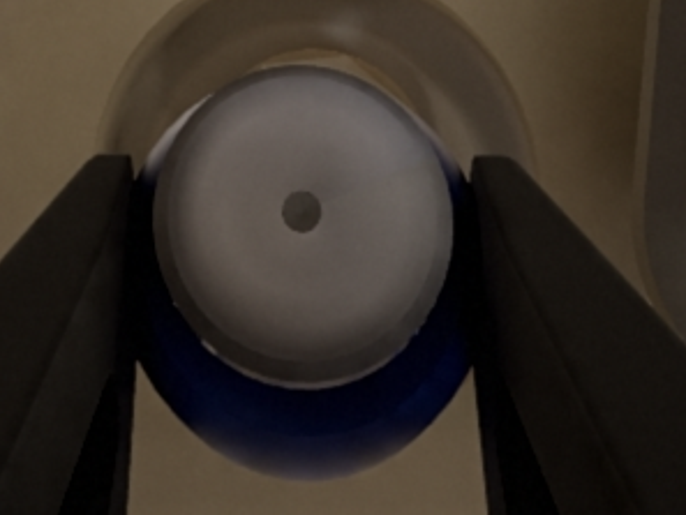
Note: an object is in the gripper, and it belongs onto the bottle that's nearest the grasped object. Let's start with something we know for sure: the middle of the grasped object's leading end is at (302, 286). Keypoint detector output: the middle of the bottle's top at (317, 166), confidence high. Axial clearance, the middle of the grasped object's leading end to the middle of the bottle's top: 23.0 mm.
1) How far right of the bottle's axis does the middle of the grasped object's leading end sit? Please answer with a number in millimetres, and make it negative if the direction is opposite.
-1.7
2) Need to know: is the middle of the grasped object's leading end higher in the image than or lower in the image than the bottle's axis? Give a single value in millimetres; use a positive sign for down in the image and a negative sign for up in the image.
9.8
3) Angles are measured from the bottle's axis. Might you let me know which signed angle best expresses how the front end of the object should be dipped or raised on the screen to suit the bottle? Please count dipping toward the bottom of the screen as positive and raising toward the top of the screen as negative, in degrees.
-10°
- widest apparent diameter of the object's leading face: 368 px
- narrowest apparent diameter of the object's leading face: 336 px
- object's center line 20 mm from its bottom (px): (302, 241)
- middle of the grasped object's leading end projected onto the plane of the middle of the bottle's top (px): (302, 278)
